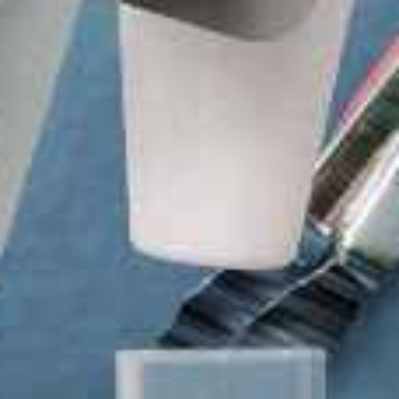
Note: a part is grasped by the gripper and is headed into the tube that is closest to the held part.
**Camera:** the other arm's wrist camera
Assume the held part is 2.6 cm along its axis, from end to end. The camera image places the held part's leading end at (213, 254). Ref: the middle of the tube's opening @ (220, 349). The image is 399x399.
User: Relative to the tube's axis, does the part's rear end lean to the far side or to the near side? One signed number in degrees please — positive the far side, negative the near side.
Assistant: -11

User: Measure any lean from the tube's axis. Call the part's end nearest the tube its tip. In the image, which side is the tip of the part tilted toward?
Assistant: Left

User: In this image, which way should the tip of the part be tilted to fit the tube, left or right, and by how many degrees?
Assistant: Right, 6 degrees

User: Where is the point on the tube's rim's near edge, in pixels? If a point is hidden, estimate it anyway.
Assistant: (220, 349)

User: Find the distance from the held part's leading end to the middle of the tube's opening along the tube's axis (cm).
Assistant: 0.85

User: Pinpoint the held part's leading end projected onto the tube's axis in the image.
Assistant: (219, 261)

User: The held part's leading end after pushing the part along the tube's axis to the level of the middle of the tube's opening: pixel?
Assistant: (214, 349)

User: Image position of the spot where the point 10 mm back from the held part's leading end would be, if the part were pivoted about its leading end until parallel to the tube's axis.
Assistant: (211, 139)
